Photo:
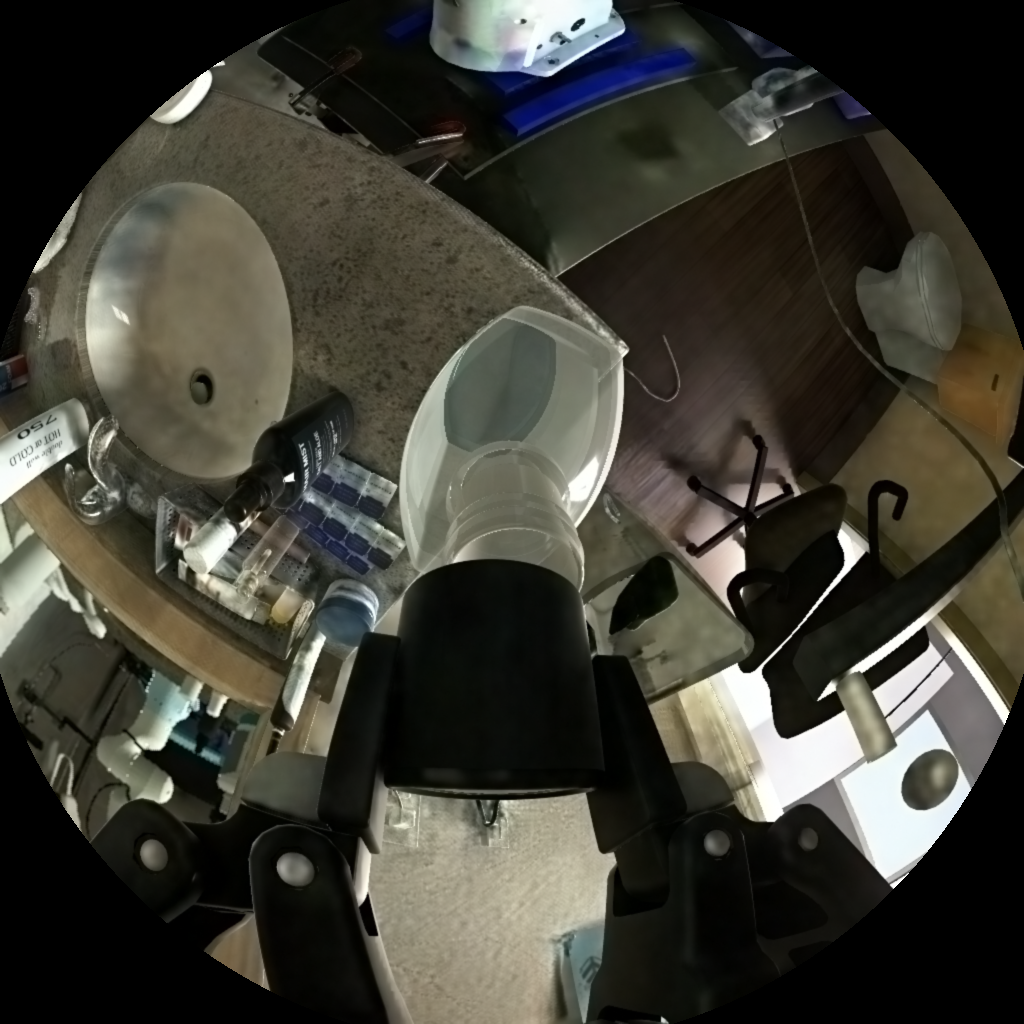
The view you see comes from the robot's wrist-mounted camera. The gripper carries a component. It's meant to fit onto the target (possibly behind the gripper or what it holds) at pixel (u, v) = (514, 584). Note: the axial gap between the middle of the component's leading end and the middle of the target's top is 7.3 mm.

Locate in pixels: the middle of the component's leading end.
(492, 614)
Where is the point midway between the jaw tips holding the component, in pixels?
(491, 672)
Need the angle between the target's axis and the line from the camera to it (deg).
42°
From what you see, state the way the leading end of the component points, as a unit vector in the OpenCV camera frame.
[-0.02, -0.68, 0.73]
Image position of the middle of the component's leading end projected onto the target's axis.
(516, 605)
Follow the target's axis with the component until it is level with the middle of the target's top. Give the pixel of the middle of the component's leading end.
(492, 592)
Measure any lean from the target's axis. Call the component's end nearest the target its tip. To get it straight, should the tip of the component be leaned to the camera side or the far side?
Lean it 12° to the far side.
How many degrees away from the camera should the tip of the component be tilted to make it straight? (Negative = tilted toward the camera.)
12°
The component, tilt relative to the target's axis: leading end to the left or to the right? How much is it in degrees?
Right, 2°
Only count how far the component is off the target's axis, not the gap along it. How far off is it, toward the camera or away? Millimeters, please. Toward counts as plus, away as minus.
-2.5 mm
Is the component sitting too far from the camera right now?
Yes
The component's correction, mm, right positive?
5.6 mm
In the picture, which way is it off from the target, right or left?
left
